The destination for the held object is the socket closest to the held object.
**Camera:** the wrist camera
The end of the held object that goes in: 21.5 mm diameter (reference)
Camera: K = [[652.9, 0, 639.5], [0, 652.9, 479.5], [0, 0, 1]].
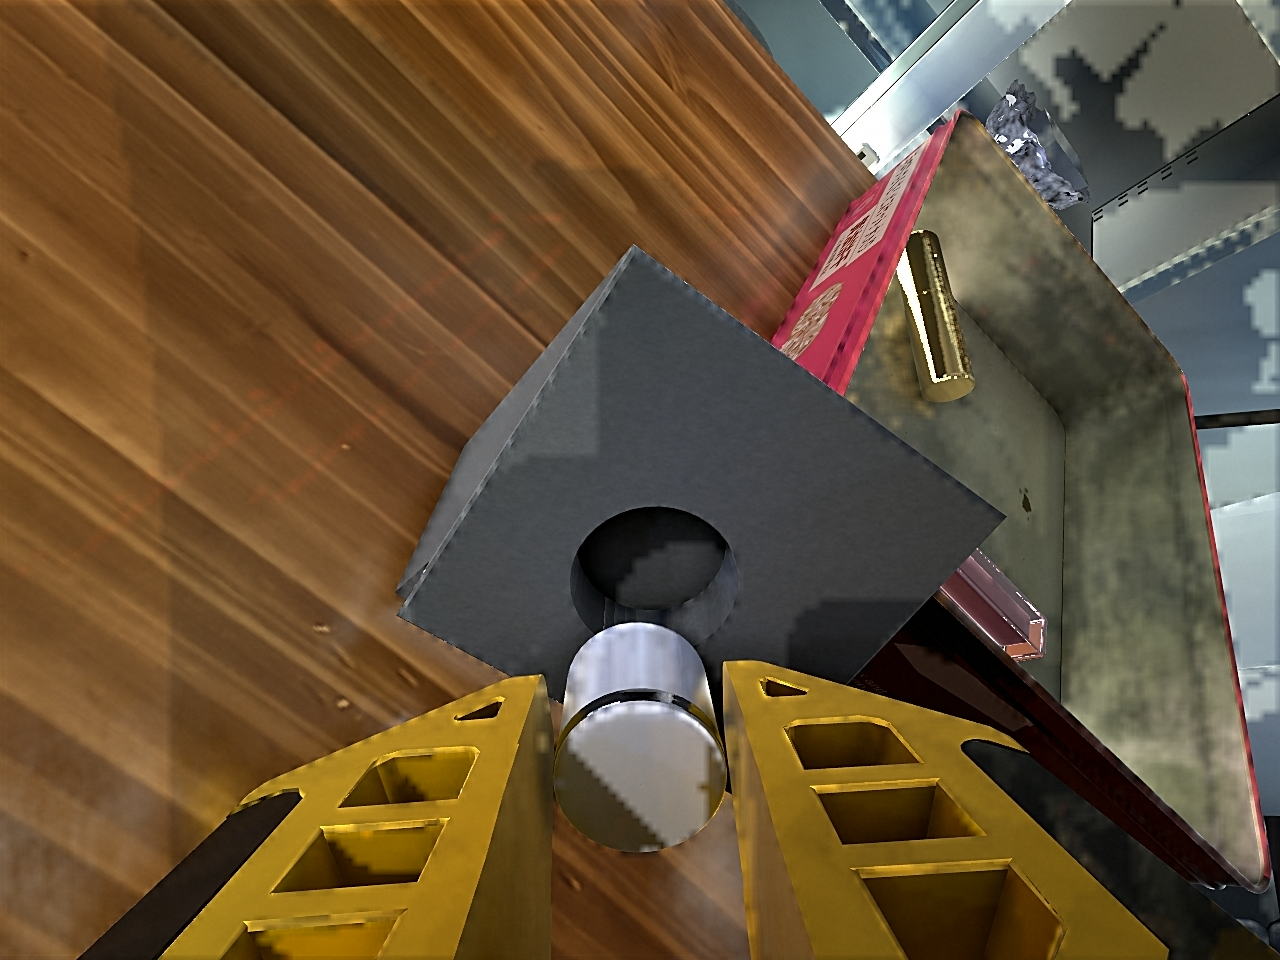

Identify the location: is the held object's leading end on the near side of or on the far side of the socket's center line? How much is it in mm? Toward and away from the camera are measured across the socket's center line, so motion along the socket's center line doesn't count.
Far side, 15.8 mm
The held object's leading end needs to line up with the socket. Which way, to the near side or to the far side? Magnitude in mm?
Near side, 15.8 mm
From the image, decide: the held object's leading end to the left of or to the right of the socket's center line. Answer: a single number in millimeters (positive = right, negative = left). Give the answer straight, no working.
-3.3
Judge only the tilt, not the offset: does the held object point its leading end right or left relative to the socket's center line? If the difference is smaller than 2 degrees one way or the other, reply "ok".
ok
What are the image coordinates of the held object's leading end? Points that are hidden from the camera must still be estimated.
x=636, y=682
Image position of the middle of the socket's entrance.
x=654, y=584
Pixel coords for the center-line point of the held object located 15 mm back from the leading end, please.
x=639, y=746
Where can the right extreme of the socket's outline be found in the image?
x=738, y=580
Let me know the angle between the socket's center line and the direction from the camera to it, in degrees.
30 degrees
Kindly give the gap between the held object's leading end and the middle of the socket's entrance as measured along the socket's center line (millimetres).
2.7 mm
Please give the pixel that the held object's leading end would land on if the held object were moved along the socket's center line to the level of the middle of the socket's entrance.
x=636, y=672
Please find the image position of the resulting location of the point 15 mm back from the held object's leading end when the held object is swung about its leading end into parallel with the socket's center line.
x=638, y=754
